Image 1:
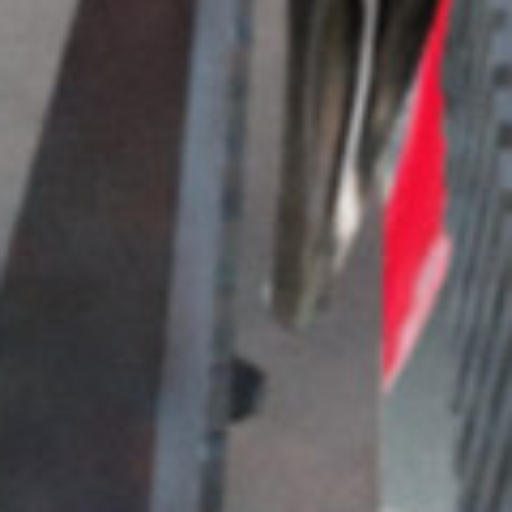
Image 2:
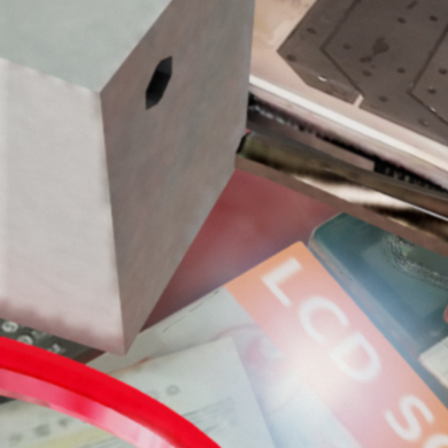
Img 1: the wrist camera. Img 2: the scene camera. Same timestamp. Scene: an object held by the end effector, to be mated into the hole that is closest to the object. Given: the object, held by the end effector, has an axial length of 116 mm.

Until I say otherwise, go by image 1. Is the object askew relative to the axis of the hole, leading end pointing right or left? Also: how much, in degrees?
1 deg right
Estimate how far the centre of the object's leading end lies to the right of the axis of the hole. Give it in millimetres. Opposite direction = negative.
+5.0
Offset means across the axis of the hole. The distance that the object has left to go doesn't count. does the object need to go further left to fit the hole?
yes
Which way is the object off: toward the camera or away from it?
Away from the camera, 1.6 mm.
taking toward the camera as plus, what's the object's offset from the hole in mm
-1.6 mm
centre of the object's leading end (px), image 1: [295, 305]
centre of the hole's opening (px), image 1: [219, 388]
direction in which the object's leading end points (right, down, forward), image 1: [-0.10, 0.66, 0.75]
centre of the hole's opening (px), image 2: [159, 82]
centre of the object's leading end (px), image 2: [240, 148]
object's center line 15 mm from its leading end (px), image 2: [349, 186]
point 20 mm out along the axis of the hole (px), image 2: [303, 134]
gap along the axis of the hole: 13.4 mm
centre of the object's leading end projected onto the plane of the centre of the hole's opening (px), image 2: [141, 113]
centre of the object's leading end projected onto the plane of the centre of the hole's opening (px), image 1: [278, 382]
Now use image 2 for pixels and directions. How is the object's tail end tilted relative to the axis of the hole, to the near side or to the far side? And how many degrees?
1 deg to the far side
